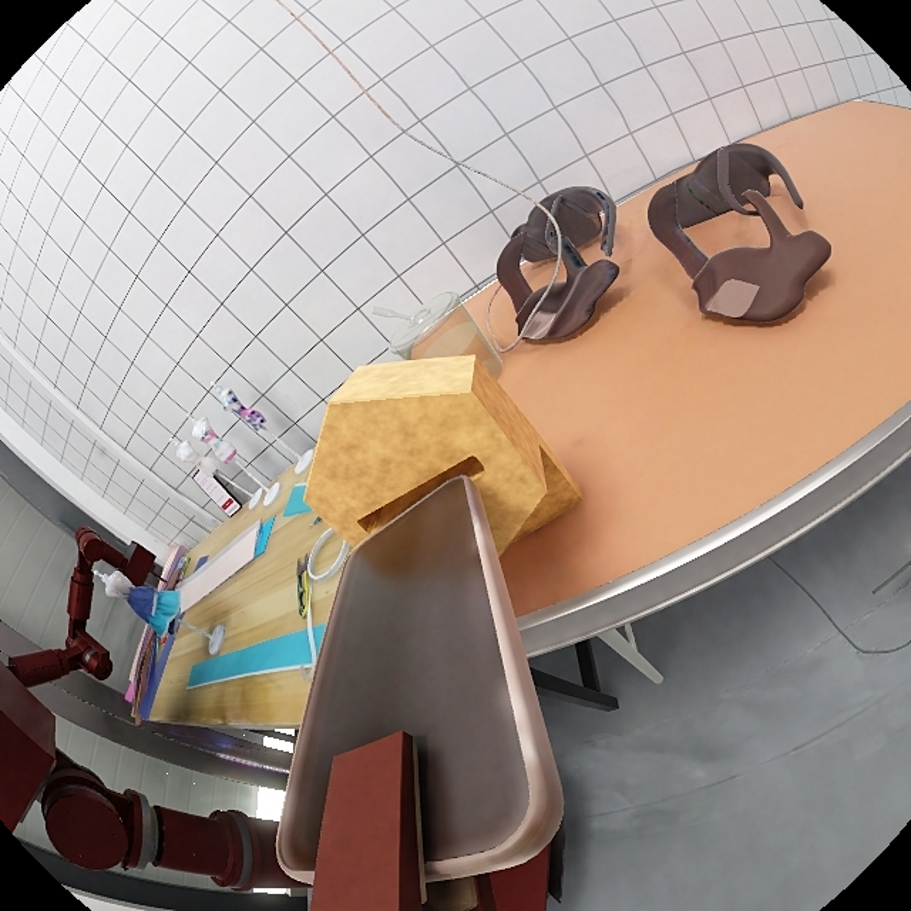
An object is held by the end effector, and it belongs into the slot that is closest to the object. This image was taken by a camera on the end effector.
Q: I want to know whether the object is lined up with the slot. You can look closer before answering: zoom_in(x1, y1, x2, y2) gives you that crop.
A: zoom_in(70, 250, 590, 770)
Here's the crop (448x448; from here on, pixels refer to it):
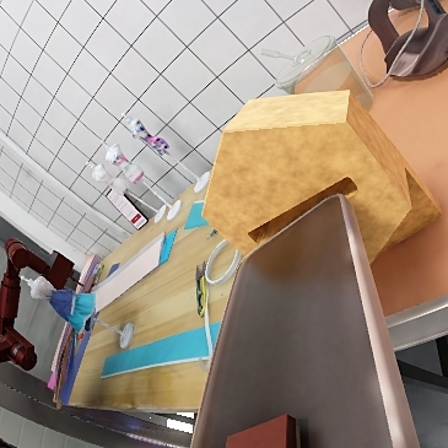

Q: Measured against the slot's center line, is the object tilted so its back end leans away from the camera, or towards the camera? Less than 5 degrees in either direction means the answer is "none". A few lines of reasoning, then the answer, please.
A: If it were straight, the object would be seen about 43° from end-on
It's seen about 29° from end-on
Its back end leans 43 - 29 = 14° towards the camera, so its leading end points away from the camera
=> towards

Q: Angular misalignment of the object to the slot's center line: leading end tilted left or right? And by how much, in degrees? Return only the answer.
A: left, 5 degrees

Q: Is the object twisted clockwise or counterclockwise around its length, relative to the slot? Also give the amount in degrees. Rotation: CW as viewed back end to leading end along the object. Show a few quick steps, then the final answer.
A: Across its leading end, its midline runs from [252, 259] to [336, 199]
Matched to the slot, that would run from [251, 259] to [337, 200]
So it's rolled about 1° counterclockwise
=> counterclockwise, 1 degree

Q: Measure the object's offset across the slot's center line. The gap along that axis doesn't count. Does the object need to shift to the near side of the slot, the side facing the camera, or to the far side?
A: near
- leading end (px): [292, 231]
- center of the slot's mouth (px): [299, 214]
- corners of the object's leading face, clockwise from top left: [246, 253], [330, 192], [342, 206], [258, 265]
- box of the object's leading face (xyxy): [246, 192, 342, 265]
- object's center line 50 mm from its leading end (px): [288, 283]
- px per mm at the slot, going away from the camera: 1.3
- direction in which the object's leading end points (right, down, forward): [-0.07, -0.34, 0.94]
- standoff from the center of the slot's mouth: 9.5 mm
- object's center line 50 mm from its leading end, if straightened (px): [275, 297]
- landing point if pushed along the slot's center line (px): [295, 221]
